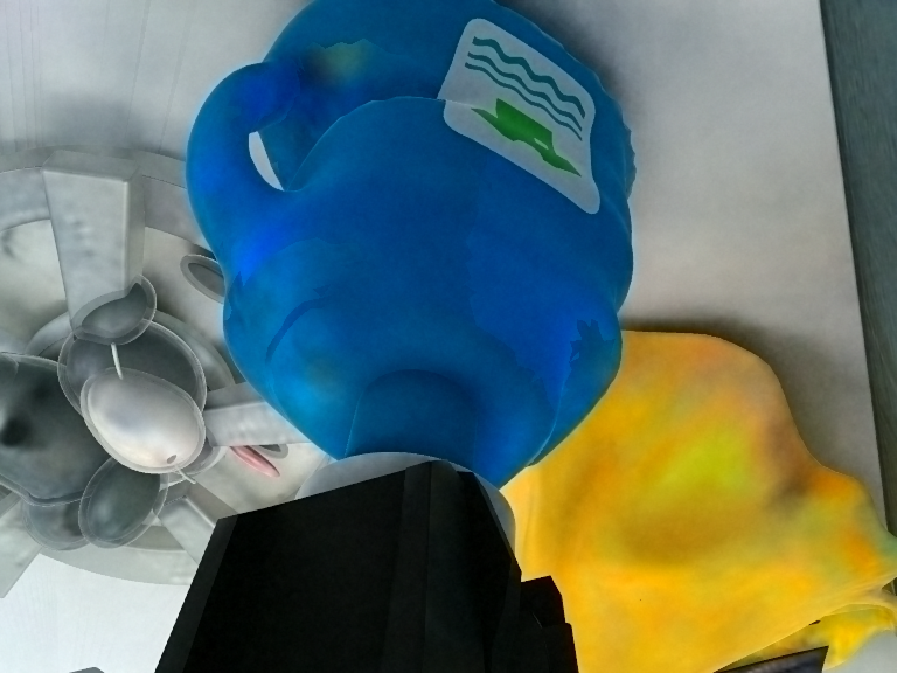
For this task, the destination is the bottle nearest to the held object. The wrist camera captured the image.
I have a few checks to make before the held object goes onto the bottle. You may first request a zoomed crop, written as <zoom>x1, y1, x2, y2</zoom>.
<zoom>220, 360, 520, 660</zoom>
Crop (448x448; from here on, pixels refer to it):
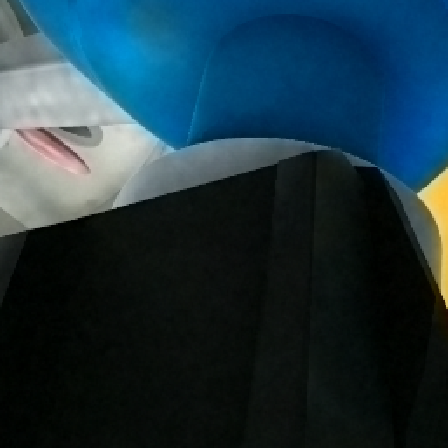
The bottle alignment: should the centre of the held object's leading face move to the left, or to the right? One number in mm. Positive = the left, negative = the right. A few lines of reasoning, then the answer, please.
Leading end at x=276, y=234, bottle at x=278, y=186
Gap along the axis ≈ 5.2 mm
Pushed straight on, it lands at x=283, y=187
Its miss has a component of 5.4 px to the right
Scale that way ≈ 12.82 px/mm
Offset = 5.4 / 12.82 = 0.4 mm
Answer: 0.4
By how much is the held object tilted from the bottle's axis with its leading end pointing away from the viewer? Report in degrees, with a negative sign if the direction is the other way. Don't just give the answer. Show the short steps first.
Leading end at x=276, y=234
10 mm back along its center line: x=262, y=353
If it were straight, that would be at x=261, y=337
The difference has a component of 18.7 px away from the viewer
At about 9.58 px/mm, that's 18.7 / 9.58 = 2.0 mm
Its rear end leans asin(2.0 / 10) = 12° that way, so its leading end points toward the viewer
Answer: -12
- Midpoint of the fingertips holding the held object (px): x=307, y=273
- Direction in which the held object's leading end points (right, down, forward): [0.07, -0.72, 0.69]
